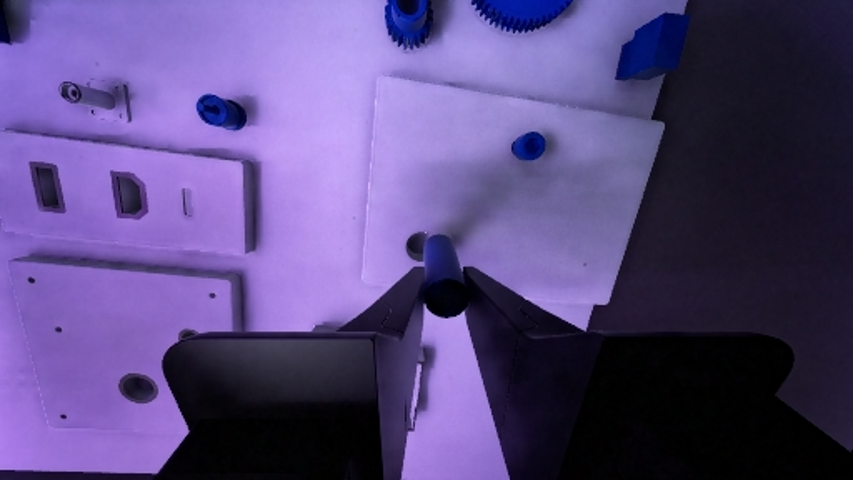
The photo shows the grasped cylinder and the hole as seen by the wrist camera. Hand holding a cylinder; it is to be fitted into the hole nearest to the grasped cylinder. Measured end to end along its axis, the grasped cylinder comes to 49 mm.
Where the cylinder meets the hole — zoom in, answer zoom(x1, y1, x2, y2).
zoom(370, 180, 540, 350)
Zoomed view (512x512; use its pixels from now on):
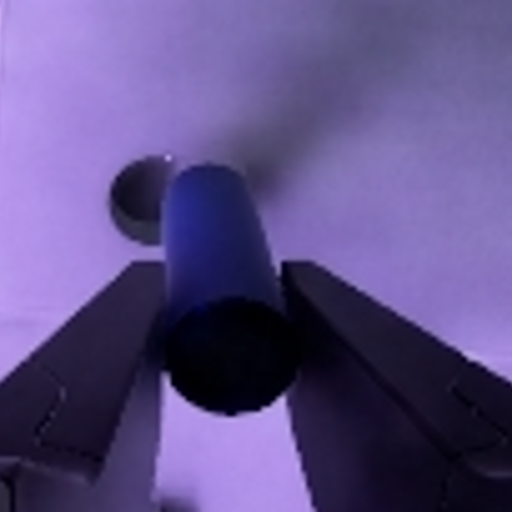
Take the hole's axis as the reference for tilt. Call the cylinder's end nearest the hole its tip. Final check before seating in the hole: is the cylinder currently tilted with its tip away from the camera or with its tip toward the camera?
It is tilted with its tip 4° toward the camera.
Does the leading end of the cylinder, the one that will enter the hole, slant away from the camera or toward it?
toward
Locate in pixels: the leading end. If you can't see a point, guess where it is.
[208, 205]
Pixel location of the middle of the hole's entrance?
[155, 201]
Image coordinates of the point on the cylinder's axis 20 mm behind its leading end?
[215, 253]
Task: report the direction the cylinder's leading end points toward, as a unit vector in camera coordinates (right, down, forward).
[-0.01, -0.33, 0.94]
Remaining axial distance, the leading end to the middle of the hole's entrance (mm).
Hard to tell from this far: about 2 to 18 mm. A closer look would settle it.
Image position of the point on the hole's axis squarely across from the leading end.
[157, 215]
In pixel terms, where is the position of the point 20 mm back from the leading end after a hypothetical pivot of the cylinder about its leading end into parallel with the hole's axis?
[223, 243]
